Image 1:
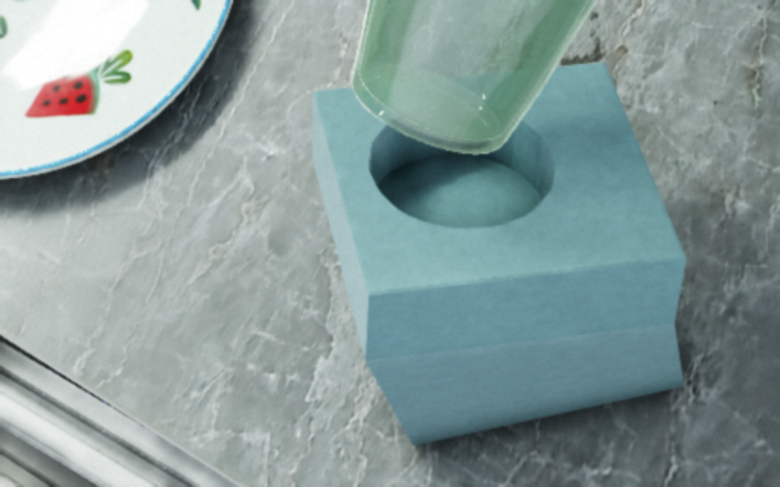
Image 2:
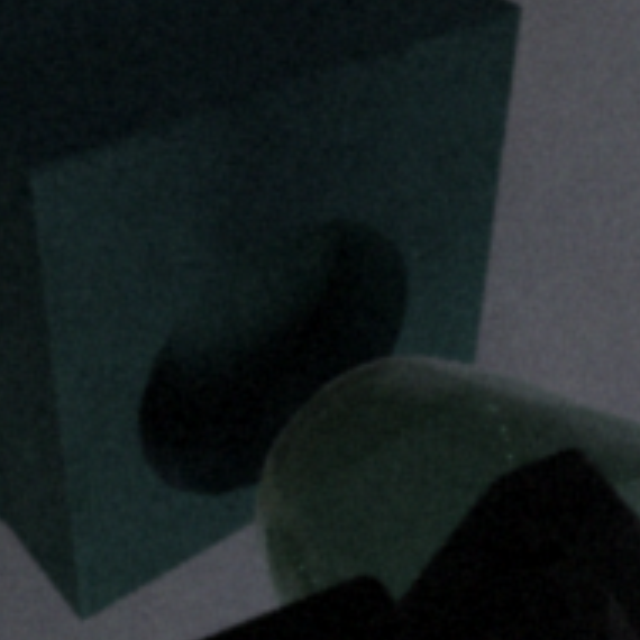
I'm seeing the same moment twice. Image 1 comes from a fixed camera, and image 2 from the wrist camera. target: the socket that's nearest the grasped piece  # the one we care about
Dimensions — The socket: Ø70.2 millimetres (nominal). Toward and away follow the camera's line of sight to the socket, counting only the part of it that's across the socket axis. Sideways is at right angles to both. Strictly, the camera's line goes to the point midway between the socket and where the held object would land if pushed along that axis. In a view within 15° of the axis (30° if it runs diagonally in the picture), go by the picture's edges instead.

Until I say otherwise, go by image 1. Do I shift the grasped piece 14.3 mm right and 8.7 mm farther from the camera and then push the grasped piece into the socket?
Not yet. Swing the grasped piece's tail end 18° left and 19° closer to the camera, pivoting on its leading end. Then make that move, and slide it straight in.
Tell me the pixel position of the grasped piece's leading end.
(426, 113)
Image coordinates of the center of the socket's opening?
(461, 164)
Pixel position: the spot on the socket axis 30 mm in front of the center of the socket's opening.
(466, 103)
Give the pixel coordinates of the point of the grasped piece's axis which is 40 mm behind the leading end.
(467, 17)
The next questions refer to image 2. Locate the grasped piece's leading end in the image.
(387, 486)
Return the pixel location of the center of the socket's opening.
(284, 360)
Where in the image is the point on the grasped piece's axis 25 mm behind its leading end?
(440, 535)
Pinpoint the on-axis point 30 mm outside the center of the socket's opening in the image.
(370, 440)
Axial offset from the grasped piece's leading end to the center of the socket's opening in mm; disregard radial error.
31.2 mm
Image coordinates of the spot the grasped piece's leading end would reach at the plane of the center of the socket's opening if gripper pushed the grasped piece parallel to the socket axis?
(300, 404)
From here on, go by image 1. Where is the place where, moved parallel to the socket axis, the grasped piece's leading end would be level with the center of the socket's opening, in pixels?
(422, 176)
